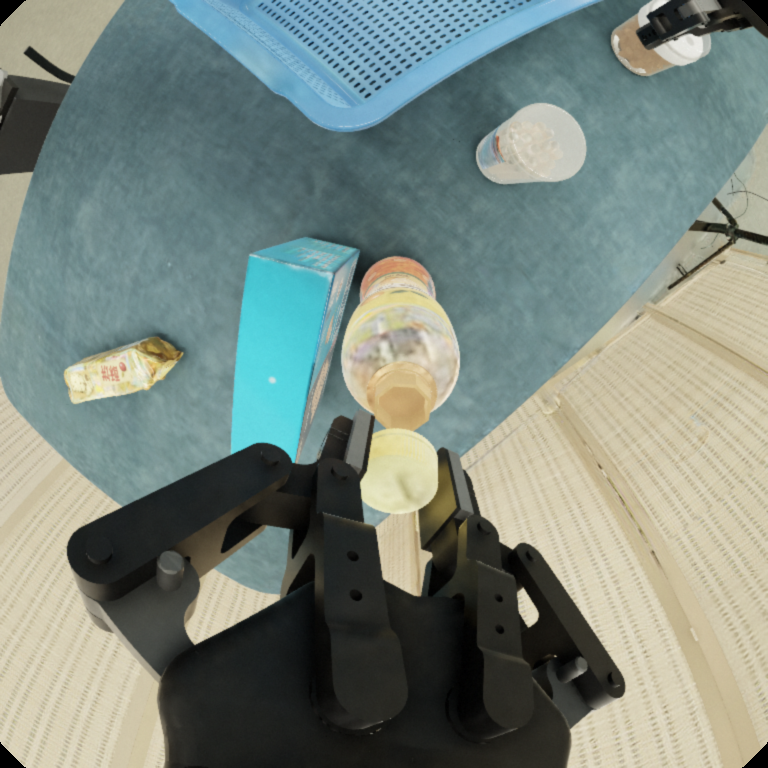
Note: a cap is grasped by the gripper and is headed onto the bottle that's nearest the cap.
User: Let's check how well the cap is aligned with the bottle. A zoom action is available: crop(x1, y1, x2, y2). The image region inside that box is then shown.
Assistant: crop(310, 320, 500, 510)
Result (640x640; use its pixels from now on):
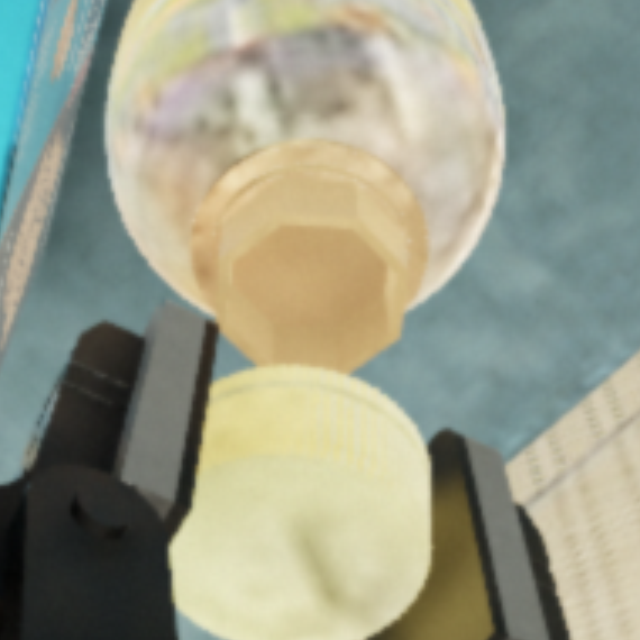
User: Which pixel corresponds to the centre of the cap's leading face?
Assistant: [293, 475]
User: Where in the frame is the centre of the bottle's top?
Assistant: [311, 299]
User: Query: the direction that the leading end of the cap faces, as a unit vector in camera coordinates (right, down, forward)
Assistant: [0.09, -0.46, 0.88]
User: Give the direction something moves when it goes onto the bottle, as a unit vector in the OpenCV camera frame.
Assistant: [0.04, -0.45, 0.89]
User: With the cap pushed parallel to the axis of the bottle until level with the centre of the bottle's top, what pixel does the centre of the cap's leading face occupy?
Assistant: [295, 360]
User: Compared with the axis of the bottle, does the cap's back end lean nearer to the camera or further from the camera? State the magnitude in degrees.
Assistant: 1° further
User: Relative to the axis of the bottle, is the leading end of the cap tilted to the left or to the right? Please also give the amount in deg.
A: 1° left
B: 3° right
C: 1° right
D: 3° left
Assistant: B
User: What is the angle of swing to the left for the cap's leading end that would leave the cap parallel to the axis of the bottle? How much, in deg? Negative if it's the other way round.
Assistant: 3
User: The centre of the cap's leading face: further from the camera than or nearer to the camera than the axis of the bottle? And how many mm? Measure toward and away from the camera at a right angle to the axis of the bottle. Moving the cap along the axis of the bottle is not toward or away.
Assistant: 9.1 mm further
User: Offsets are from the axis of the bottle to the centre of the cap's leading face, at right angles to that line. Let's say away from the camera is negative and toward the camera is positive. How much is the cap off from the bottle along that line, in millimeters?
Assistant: -9.1 mm
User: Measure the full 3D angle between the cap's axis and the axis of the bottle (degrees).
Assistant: 3
